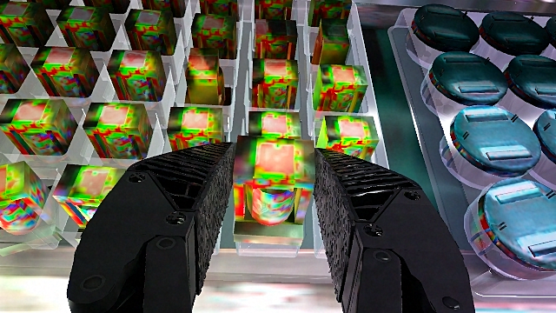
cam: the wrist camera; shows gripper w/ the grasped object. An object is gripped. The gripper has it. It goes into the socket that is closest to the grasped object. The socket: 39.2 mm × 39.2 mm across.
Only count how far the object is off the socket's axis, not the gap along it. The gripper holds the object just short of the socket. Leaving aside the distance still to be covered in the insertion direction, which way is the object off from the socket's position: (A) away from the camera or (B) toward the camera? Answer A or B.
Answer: B
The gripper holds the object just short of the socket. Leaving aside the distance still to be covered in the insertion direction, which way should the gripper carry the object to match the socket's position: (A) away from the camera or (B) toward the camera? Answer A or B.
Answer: A
